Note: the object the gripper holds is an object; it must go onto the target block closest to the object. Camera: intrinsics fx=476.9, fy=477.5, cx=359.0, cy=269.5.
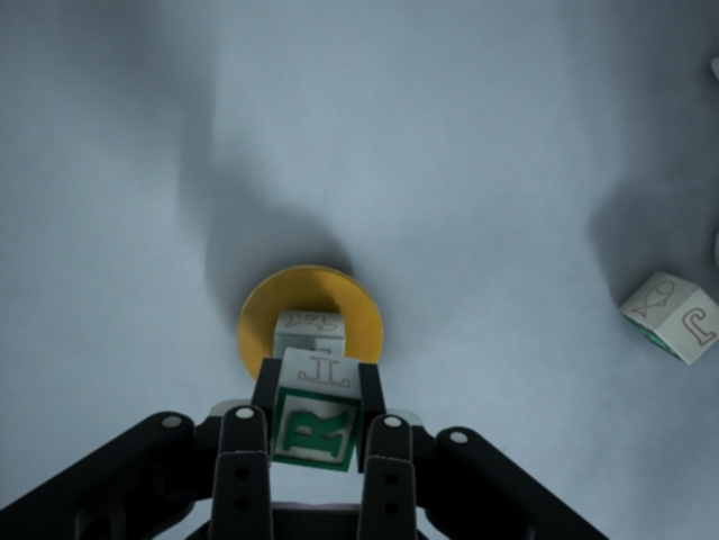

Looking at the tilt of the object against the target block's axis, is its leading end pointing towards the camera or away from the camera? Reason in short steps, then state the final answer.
If it were straight, the object would be seen about 28° from end-on
It's seen about 30° from end-on
Its tail end leans 30 - 28 = 2° away from the camera, so its leading end points towards the camera
Final answer: Towards
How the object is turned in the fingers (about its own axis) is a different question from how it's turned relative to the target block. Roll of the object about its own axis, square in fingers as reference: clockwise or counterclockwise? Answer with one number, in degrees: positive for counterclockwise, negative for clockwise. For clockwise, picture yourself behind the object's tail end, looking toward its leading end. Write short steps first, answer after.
Across its leading end, its midline runs from (279, 379) to (354, 392)
Square in the fingers, that would run from (279, 383) to (354, 387)
So it's rolled about 7° clockwise
Final answer: -7
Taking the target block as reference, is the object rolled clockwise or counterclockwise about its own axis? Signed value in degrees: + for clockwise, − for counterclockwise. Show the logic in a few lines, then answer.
Across its leading end, its midline runs from (279, 379) to (354, 392)
Matched to the target block, that would run from (279, 383) to (354, 387)
So it's rolled about 7° clockwise
Final answer: 7
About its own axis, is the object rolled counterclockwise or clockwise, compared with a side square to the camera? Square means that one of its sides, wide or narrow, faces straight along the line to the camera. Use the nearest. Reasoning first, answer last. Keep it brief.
Across its leading end, its midline runs from (279, 379) to (354, 392)
Square to the camera, that would run from (279, 384) to (355, 387)
So it's rolled about 8° clockwise
Final answer: Clockwise
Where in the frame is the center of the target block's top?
(307, 368)
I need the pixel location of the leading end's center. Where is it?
(317, 385)
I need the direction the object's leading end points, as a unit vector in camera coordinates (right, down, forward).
[-0.06, -0.28, 0.96]
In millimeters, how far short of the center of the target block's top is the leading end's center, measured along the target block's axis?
14.5 mm
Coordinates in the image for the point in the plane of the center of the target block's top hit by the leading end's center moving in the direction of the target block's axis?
(318, 369)
